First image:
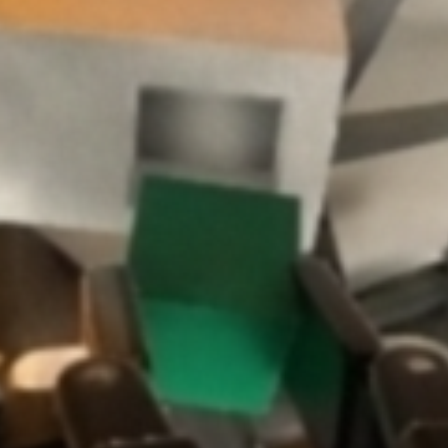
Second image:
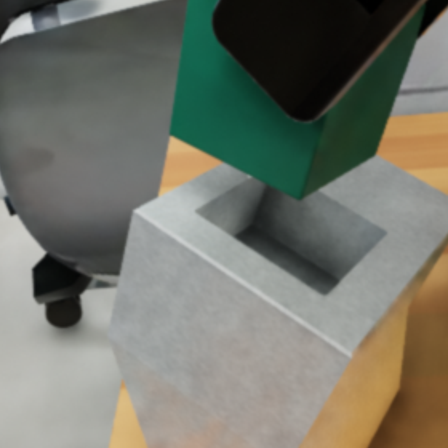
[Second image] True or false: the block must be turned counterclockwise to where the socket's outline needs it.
True
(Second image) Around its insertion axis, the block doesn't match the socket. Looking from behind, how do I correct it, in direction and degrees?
Counter-clockwise by 3°
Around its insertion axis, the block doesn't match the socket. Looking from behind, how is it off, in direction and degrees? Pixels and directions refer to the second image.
Clockwise by 3°
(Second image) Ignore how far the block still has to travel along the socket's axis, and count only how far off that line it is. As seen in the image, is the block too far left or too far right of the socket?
Too far left
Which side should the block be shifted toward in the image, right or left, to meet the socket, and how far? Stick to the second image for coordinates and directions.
Right, 9 mm
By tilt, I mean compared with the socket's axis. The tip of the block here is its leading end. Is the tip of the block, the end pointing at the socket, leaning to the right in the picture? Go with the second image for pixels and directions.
Yes
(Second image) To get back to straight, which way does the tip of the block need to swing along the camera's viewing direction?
Away from the camera
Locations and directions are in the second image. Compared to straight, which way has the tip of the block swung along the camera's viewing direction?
Toward the camera
